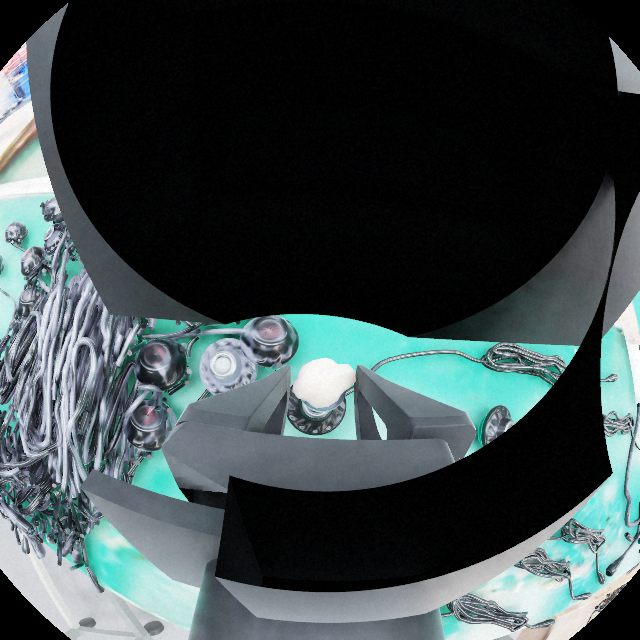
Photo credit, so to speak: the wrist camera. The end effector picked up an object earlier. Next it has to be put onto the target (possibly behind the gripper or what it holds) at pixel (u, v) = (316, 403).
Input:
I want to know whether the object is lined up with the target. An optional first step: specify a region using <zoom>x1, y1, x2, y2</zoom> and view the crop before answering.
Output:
<zoom>290, 350, 390, 450</zoom>
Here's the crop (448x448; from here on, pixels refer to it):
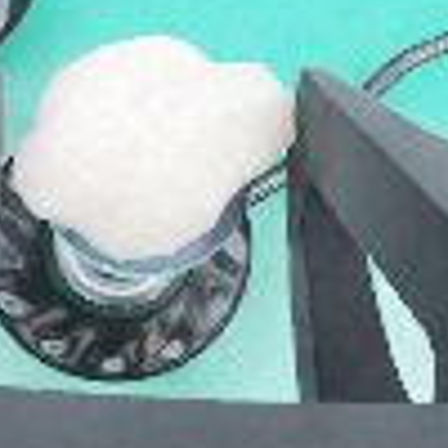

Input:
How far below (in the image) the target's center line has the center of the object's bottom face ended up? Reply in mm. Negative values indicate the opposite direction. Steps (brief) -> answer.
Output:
Leading end at (144, 173), target at (119, 241)
Gap along the axis ≈ 27.0 mm
Pushed straight on, it lands at (128, 195)
Its miss has a component of 46.8 px toward the top of the picture
Scale that way ≈ 7.2 px/mm
Offset = 46.8 / 7.2 = 6.5 mm
Answer: -6.5

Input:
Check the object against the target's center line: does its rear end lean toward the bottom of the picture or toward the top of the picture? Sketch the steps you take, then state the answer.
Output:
Leading end at (144, 173)
10 mm back along its center line: (146, 157)
If it were straight, that would be at (151, 163)
The difference has a component of 6.0 px toward the top of the picture
At about 9.06 px/mm, that's 6.0 / 9.06 = 0.7 mm
Its rear end leans asin(0.7 / 10) = 4° that way, so its leading end points toward the bottom of the picture
Answer: Up

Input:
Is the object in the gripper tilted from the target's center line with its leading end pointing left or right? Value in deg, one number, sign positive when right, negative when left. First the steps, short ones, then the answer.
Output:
Leading end at (144, 173)
10 mm back along its center line: (146, 157)
If it were straight, that would be at (151, 163)
The difference has a component of 4.5 px left
At about 9.19 px/mm, that's 4.5 / 9.19 = 0.5 mm
Its rear end leans asin(0.5 / 10) = 3° that way, so its leading end points right
Answer: 3
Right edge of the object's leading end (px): (251, 172)
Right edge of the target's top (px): (187, 241)
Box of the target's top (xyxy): [51, 175, 186, 308]
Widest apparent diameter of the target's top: 136 px
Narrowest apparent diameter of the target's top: 132 px
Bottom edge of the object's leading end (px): (144, 279)
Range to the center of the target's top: 17.3 cm
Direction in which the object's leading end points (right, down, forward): [-0.02, 0.41, 0.91]
